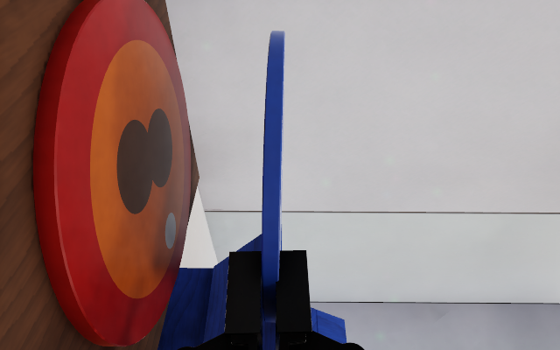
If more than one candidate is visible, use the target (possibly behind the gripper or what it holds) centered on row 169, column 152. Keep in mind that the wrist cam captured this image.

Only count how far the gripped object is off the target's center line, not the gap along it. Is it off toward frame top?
No

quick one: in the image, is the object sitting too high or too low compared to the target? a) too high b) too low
b

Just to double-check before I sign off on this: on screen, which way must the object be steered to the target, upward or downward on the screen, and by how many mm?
Upward, 2 mm

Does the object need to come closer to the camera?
Yes.
